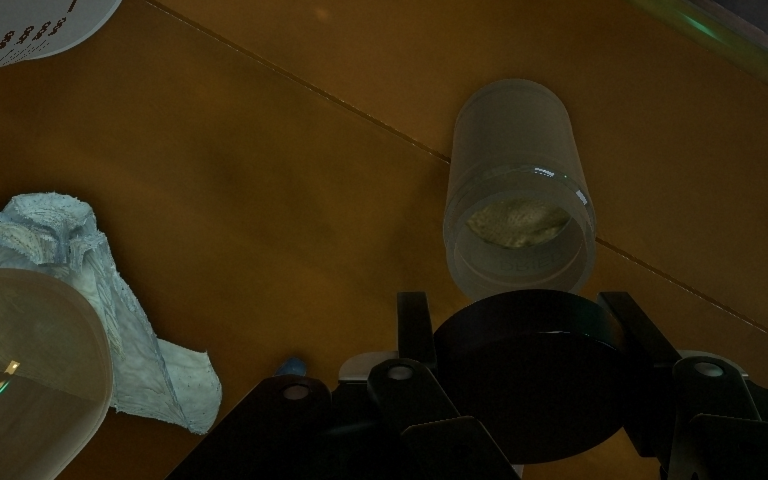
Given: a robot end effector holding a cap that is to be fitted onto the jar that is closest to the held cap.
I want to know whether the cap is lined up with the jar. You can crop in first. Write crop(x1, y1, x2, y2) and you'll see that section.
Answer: crop(280, 20, 740, 480)
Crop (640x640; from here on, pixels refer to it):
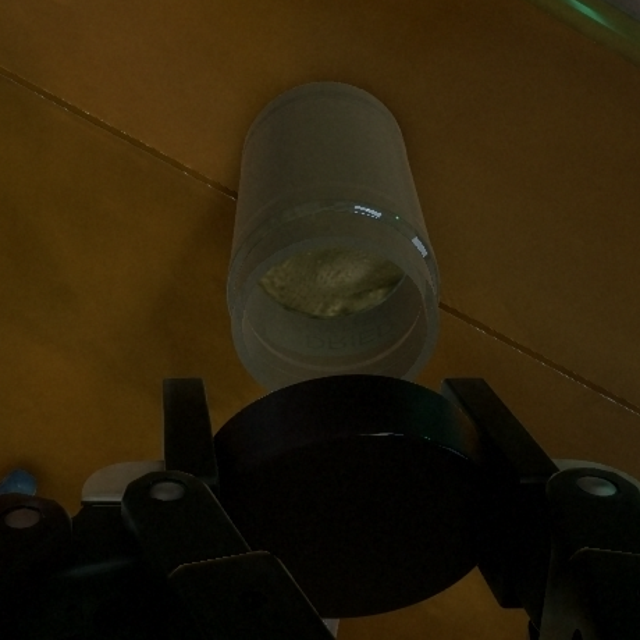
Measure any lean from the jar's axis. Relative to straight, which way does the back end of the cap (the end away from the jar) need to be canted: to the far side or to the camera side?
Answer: Camera side
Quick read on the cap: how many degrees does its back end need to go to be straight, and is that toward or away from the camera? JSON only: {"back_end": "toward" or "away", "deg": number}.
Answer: {"back_end": "toward", "deg": 10}
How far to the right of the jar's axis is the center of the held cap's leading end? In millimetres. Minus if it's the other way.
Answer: -1
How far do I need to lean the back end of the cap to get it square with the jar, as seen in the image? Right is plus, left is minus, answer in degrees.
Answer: -6°
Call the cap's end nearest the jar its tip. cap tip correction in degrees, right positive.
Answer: 6
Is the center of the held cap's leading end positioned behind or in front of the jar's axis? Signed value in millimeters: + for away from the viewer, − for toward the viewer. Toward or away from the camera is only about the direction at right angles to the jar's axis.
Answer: 5
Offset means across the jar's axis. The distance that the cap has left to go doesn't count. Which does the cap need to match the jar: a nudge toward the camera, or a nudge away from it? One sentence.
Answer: It needs a nudge toward the camera.
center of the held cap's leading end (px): (338, 474)
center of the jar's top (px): (333, 327)
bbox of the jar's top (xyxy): [232, 236, 440, 410]
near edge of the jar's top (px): (327, 235)
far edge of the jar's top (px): (339, 411)
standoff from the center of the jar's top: 37 mm
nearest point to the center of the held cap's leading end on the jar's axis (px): (342, 451)
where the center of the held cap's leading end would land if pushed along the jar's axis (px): (330, 348)
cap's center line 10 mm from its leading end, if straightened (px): (340, 518)
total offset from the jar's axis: 5 mm
